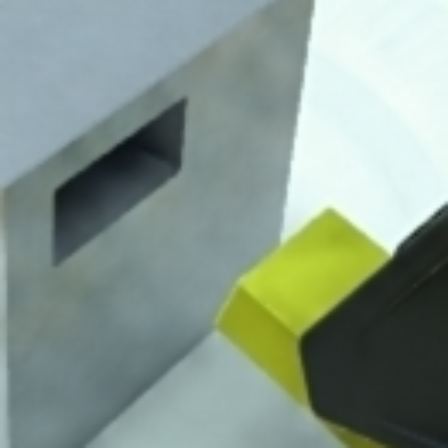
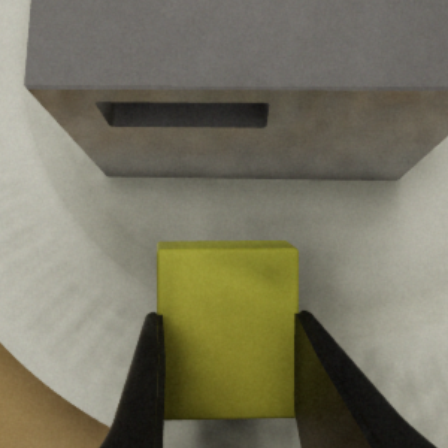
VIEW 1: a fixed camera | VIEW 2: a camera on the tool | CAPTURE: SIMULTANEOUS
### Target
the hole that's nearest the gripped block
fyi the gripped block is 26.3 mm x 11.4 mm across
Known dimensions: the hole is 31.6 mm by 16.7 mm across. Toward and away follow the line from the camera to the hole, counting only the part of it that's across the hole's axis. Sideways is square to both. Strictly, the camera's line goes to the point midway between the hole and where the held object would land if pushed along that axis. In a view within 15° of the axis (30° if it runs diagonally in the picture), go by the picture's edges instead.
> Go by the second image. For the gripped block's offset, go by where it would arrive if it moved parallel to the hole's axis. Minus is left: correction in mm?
-8.4 mm

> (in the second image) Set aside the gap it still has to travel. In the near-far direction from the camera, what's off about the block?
It's too far from the camera.

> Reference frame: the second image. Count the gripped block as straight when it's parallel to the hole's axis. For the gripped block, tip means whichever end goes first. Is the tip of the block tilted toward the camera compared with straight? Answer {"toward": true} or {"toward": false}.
{"toward": true}

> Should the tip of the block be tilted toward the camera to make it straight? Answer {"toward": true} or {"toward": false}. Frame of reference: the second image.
{"toward": false}

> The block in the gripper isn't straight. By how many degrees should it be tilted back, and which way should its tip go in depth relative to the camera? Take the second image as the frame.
14.2°, tip away from the camera
